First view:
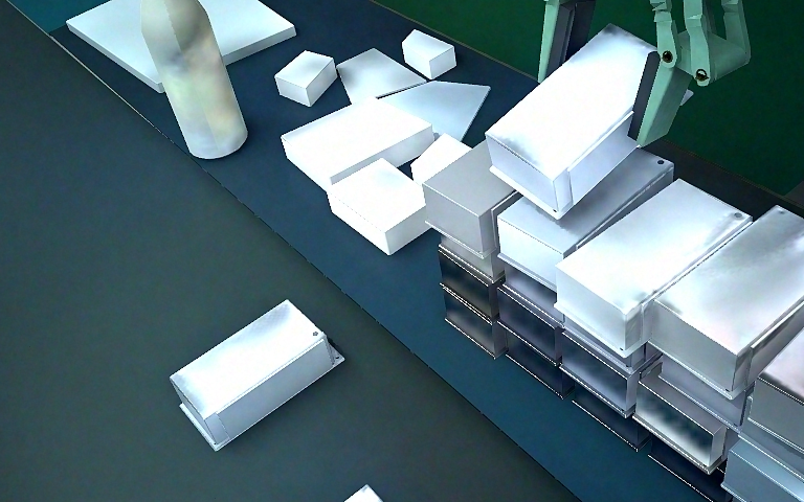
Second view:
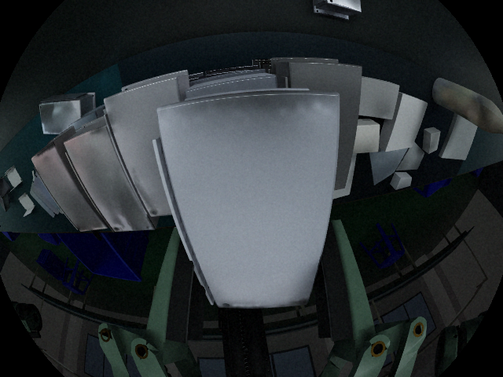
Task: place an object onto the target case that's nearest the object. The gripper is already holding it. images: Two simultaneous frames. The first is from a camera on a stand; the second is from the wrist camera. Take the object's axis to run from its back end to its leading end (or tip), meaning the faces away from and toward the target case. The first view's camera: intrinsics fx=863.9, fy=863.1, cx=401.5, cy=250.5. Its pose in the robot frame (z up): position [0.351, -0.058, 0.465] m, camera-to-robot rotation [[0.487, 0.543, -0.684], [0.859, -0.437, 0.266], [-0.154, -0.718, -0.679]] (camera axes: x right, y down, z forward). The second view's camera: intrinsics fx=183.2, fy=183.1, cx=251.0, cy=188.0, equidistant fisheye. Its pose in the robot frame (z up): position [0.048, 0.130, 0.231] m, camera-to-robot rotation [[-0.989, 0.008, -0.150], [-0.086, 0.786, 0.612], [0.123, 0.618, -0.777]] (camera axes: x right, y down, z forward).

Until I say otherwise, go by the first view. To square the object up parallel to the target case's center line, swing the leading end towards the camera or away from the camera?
Towards
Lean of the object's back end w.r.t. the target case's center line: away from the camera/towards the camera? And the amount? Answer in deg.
15° towards
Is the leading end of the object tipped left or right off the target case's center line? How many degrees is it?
3° right
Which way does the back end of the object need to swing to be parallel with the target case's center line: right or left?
Right
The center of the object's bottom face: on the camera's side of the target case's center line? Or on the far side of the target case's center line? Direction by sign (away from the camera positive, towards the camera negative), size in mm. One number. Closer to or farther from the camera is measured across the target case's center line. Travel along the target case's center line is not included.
7
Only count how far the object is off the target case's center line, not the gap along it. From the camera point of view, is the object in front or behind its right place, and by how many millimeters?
Behind, 7 mm
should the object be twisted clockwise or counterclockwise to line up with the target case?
counterclockwise
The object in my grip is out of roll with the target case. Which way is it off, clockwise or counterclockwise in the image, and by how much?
Clockwise, by 3°.
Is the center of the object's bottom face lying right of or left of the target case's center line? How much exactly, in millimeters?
2 mm right
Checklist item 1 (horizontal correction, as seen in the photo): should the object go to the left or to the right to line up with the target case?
Left
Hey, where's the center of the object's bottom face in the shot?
(590, 132)
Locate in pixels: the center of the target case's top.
(588, 189)
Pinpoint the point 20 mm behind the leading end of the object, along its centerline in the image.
(588, 108)
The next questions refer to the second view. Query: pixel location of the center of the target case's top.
(241, 160)
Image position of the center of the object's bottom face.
(255, 206)
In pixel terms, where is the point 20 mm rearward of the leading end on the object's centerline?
(254, 231)
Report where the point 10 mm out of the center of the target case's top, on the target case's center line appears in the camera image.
(242, 168)
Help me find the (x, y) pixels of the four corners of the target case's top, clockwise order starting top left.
(178, 92), (276, 74), (283, 207), (218, 219)
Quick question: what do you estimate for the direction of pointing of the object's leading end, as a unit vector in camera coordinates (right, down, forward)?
[0.03, -0.44, 0.90]
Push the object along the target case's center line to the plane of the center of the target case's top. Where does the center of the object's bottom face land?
(247, 168)
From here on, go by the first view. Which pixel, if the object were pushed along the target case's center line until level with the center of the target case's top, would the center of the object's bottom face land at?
(591, 181)
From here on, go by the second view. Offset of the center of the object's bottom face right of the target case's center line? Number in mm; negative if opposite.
3
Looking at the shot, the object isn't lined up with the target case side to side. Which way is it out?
Right
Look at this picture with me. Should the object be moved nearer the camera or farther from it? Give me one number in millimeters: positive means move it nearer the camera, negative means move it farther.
+7 mm
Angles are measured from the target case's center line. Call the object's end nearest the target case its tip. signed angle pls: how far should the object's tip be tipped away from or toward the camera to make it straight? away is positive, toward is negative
-13°
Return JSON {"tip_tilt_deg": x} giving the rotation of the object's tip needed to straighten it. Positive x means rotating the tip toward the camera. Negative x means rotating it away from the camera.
{"tip_tilt_deg": 13}
